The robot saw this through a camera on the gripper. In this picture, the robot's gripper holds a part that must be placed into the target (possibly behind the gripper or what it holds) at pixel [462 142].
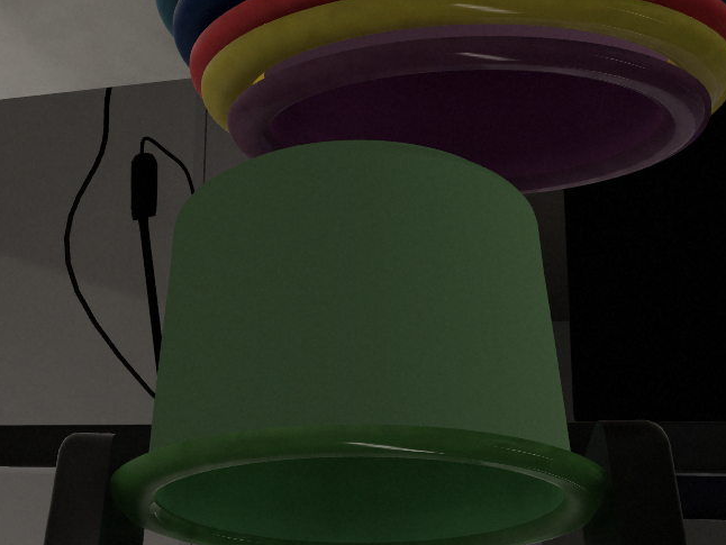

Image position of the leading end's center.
(353, 220)

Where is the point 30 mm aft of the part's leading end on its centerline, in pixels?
(357, 456)

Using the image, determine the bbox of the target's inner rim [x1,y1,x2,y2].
[266, 74, 667, 192]

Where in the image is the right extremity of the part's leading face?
(526, 215)

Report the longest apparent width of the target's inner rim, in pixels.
401 px

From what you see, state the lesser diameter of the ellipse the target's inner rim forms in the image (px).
117 px

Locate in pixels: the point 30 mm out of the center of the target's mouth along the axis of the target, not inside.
(467, 382)

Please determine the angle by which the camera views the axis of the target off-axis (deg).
73°

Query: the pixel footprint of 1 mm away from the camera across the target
2.4

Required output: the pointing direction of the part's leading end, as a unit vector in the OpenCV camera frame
[0.02, -0.89, 0.46]

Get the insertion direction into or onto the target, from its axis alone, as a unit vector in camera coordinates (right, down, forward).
[0.02, -0.97, 0.24]

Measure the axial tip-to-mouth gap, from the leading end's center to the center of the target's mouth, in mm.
10.0 mm

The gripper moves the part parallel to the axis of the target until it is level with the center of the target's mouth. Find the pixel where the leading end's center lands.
(354, 144)

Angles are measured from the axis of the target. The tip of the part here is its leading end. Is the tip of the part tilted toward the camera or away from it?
away

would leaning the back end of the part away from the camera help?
yes
